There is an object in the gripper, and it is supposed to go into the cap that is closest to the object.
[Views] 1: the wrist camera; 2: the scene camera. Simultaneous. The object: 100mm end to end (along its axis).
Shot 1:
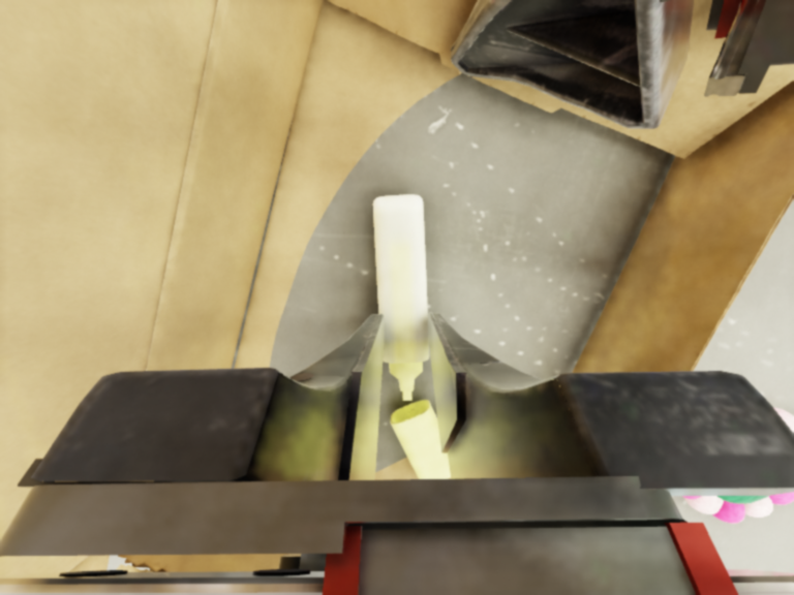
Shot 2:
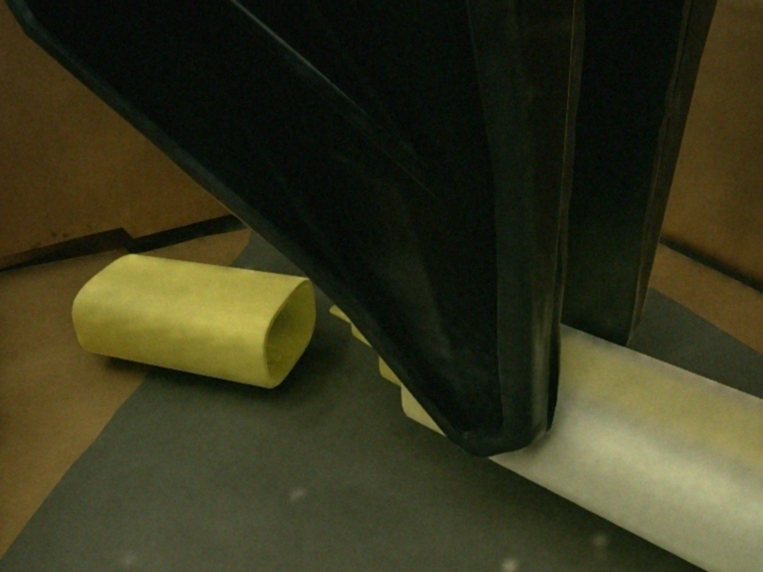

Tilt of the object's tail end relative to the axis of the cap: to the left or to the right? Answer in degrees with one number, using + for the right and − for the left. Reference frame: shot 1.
21
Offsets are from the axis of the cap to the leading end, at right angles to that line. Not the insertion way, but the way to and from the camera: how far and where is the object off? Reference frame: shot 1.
11 mm too close to the camera
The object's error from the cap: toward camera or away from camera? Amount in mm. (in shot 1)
Toward camera, 11 mm.
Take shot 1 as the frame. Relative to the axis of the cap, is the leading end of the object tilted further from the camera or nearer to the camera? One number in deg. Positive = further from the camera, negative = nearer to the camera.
5
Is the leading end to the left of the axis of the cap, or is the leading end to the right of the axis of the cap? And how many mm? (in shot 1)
1 mm right
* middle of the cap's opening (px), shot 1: [409, 411]
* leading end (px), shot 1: [407, 400]
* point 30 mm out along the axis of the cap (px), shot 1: [387, 364]
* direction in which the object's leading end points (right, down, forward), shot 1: [0.05, 0.98, 0.17]
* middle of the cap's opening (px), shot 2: [291, 331]
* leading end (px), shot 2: [338, 305]
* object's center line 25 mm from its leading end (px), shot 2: [457, 358]
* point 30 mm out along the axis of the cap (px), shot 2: [444, 357]
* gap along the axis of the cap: 12 mm
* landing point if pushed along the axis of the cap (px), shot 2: [277, 296]
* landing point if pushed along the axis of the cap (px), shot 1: [416, 419]
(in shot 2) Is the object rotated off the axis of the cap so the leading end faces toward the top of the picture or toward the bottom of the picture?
up
